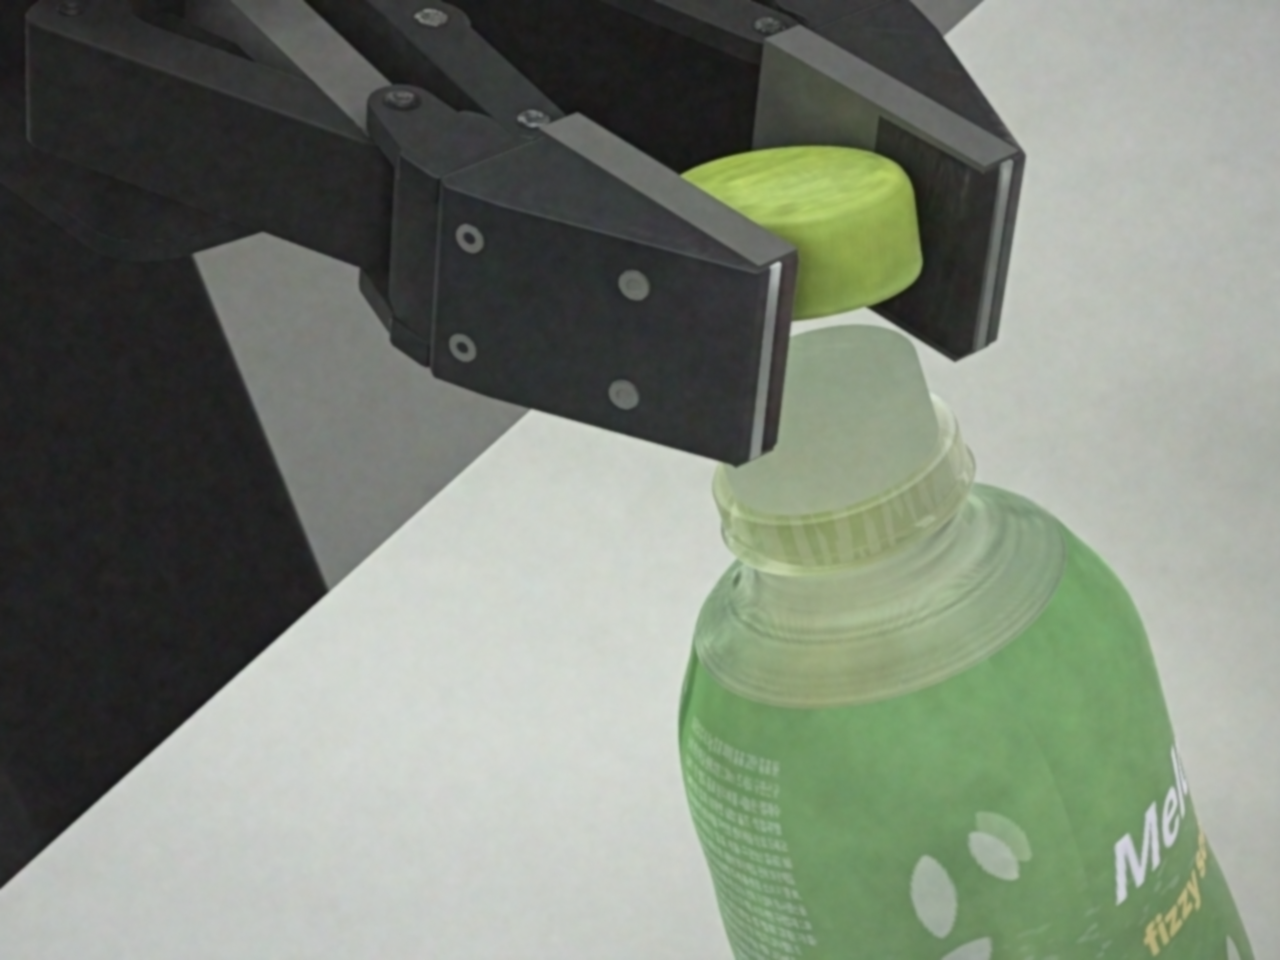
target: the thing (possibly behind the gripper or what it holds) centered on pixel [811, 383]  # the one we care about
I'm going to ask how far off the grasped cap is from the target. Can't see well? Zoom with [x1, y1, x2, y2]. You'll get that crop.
[580, 60, 1080, 560]
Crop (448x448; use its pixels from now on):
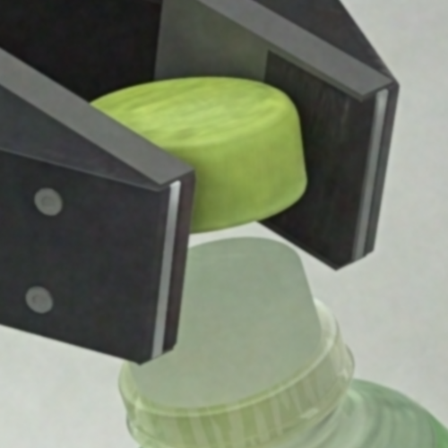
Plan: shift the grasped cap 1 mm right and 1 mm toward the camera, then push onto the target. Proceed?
Not yet. That move goes the wrong way. Swing the grasped cap's top 11° left and 8° toward the camera, pivoting on its lower end. Shift the grasped cap 1 mm left and 1 mm toward the camera. Then push it straight on.
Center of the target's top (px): x=207, y=289
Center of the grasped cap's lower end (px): x=188, y=195
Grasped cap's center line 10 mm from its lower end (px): x=180, y=122
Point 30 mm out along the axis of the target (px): x=143, y=92
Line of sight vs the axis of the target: 61°
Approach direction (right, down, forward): [0.29, 0.82, 0.49]
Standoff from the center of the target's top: 14 mm
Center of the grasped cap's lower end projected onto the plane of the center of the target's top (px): x=216, y=283
